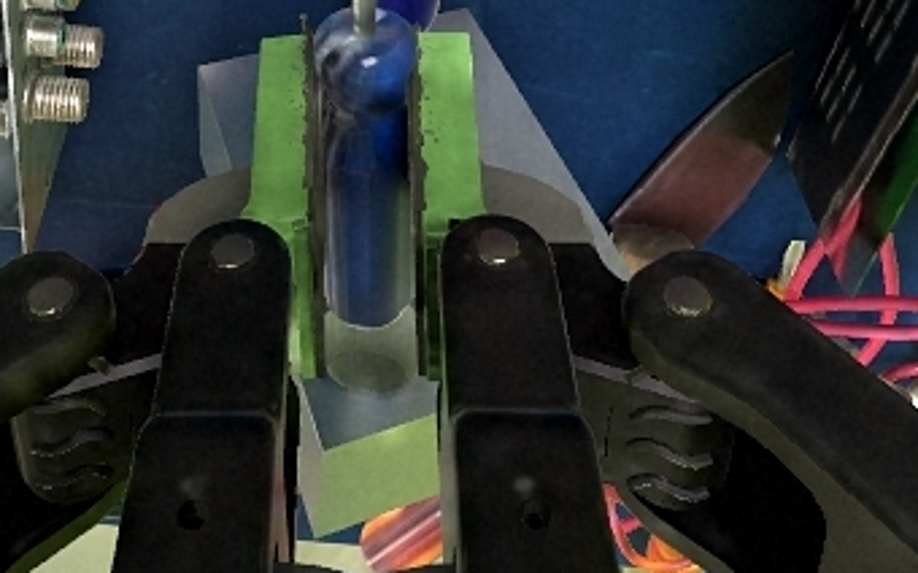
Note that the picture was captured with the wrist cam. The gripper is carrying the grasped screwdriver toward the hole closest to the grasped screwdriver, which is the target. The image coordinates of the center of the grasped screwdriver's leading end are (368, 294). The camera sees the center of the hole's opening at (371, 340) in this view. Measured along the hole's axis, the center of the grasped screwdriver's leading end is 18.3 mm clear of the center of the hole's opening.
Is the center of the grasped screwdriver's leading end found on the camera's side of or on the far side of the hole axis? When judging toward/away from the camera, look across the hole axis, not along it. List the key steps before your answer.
Leading end at (368, 294), hole at (371, 340)
Gap along the axis ≈ 18.3 mm
Pushed straight in, it lands at (360, 355)
Its miss has a component of 16.8 px towards the camera
Scale that way ≈ 5.49 px/mm
Offset = 16.8 / 5.49 = 3.1 mm
Final answer: Camera's side
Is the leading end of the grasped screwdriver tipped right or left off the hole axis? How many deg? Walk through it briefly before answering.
Leading end at (368, 294)
50 mm back along its center line: (365, 80)
If it were straight, that would be at (393, 86)
The difference has a component of 28.4 px left
At about 7.21 px/mm, that's 28.4 / 7.21 = 3.9 mm
Its rear end leans asin(3.9 / 50) = 4° that way, so its leading end points right
Final answer: 4 degrees right
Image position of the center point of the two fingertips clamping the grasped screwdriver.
(367, 89)
